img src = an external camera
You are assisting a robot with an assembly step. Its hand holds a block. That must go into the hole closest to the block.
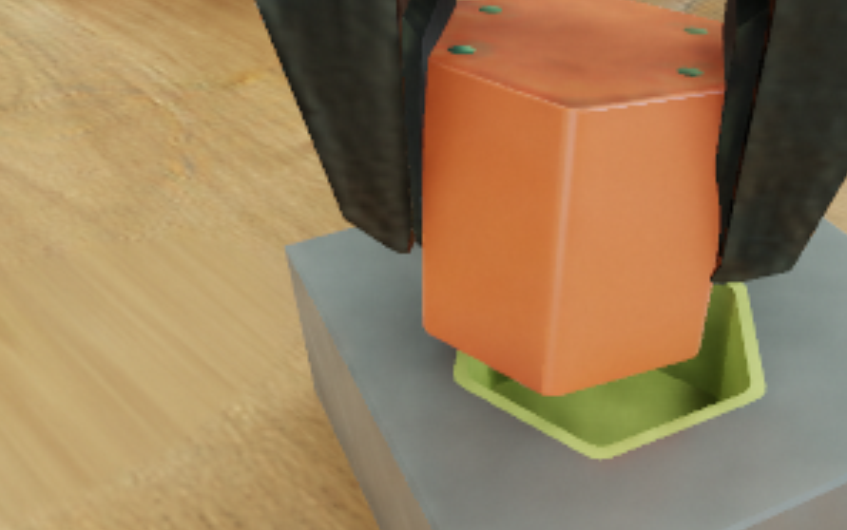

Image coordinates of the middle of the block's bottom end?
(560, 301)

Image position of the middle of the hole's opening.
(605, 331)

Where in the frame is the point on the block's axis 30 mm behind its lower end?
(577, 108)

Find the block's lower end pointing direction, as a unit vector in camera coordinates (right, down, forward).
[-0.06, 0.83, 0.55]

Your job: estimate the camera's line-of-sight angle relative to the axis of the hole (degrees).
50°

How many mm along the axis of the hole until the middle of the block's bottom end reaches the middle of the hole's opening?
4 mm

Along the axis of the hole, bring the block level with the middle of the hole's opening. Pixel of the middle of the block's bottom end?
(560, 323)

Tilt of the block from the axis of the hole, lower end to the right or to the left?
left

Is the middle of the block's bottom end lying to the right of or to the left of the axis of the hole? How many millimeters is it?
left, 7 mm

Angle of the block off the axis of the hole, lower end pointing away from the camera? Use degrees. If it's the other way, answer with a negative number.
-4

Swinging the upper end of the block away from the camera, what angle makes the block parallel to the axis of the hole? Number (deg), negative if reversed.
-4
